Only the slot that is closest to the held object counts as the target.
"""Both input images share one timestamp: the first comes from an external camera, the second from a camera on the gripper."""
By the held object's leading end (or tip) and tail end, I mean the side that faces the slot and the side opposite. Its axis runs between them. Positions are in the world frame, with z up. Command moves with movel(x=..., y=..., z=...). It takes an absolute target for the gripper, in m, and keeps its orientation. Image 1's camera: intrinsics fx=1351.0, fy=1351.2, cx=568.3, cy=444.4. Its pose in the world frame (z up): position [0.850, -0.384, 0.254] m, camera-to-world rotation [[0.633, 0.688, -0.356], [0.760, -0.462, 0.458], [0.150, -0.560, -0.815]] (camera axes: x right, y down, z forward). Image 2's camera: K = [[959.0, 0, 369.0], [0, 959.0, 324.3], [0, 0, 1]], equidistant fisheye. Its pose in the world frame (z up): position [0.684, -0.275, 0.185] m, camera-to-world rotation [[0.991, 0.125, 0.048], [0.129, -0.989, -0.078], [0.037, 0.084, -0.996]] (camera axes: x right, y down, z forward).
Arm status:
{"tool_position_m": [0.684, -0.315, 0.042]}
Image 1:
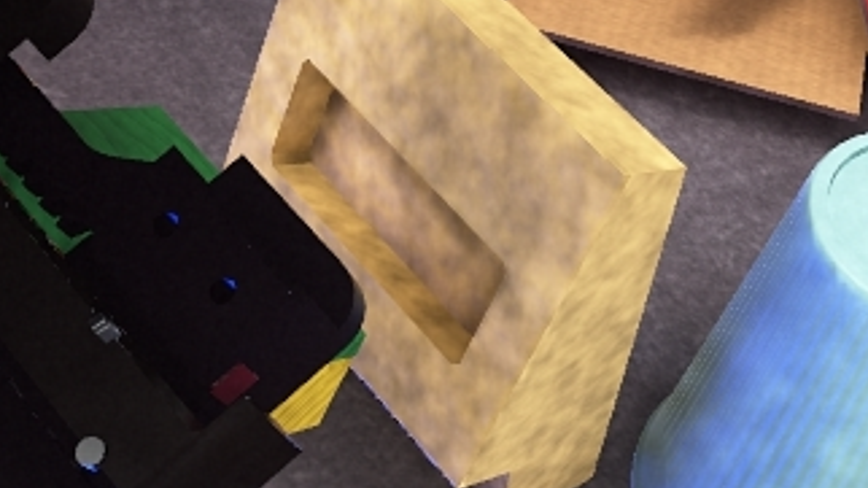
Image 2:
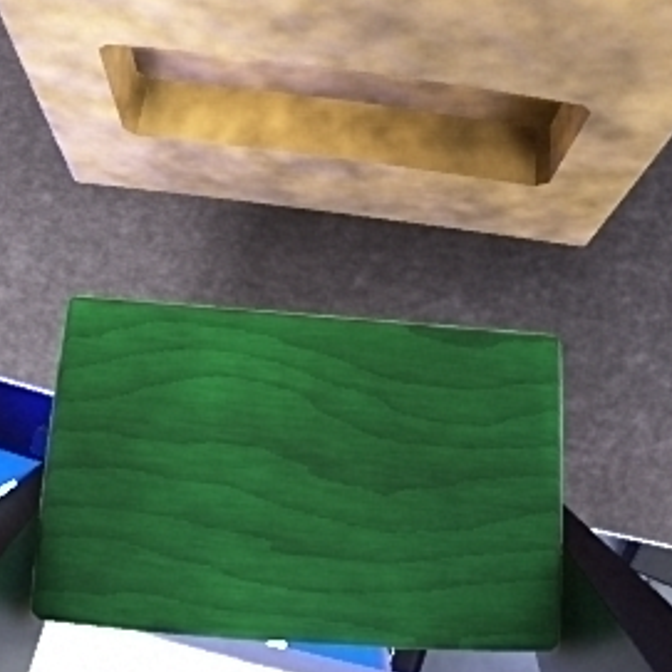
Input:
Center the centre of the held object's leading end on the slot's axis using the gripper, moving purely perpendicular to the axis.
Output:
movel(x=0.684, y=-0.312, z=0.051)
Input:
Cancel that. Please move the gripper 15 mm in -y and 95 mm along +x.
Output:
movel(x=0.779, y=-0.330, z=0.042)
